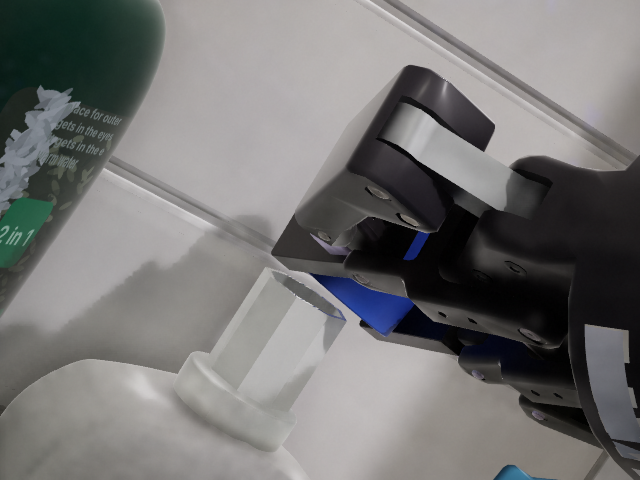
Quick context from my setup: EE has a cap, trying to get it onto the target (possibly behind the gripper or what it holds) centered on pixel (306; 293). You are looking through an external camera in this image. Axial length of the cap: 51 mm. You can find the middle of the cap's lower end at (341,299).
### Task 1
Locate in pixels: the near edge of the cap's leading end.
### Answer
(341,302)
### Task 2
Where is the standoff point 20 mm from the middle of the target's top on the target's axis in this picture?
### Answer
(348,228)
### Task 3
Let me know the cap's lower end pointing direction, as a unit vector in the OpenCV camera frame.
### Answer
[-0.65, 0.76, 0.02]
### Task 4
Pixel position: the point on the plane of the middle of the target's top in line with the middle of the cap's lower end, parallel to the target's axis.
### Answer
(334,310)
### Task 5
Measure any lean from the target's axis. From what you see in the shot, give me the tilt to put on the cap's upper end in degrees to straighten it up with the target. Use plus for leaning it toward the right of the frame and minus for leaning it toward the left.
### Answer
-7°
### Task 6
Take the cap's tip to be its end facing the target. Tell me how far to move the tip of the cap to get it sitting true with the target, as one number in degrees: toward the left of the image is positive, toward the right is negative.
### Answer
-7°
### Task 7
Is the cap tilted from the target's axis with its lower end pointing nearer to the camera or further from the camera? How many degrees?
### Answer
nearer, 6 degrees
